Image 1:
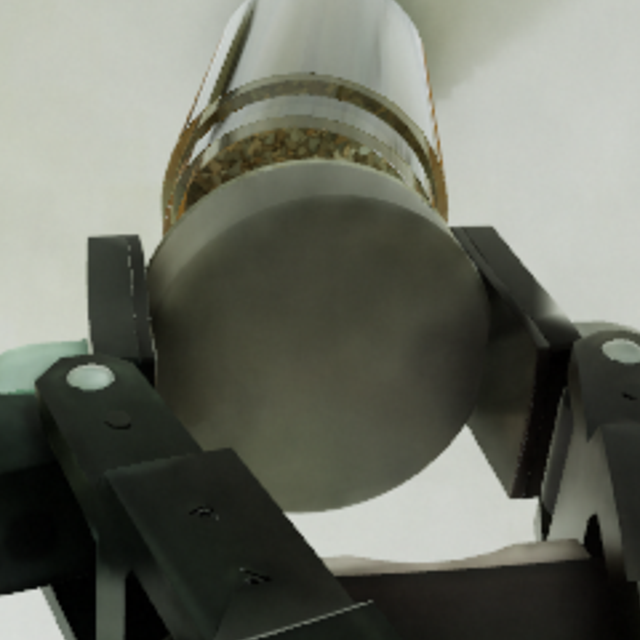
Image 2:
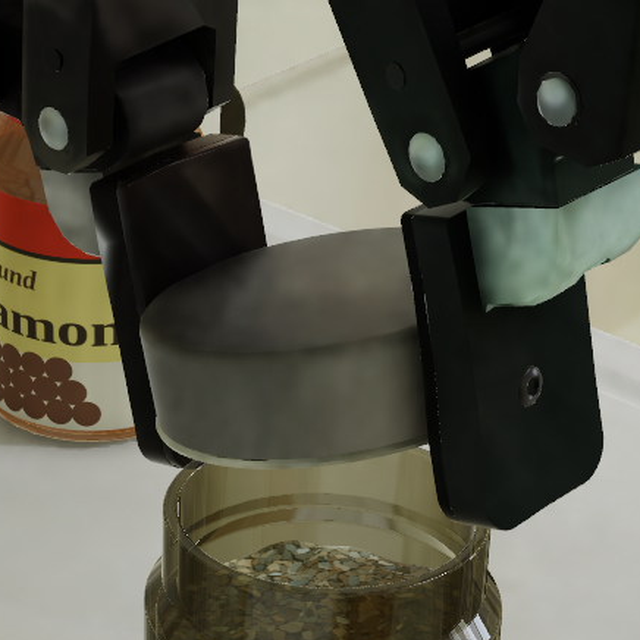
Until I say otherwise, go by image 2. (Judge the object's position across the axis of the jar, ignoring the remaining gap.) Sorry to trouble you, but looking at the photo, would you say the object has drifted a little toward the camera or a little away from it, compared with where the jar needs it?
away
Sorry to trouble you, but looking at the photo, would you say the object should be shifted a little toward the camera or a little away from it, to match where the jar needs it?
toward
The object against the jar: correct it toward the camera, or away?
toward the camera
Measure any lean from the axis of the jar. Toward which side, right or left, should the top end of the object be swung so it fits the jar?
right
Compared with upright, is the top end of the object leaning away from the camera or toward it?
away
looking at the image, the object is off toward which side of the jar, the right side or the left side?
the right side
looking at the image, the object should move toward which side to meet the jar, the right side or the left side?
the left side
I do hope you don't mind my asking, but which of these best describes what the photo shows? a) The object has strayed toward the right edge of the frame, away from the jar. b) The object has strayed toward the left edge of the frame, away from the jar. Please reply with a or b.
a
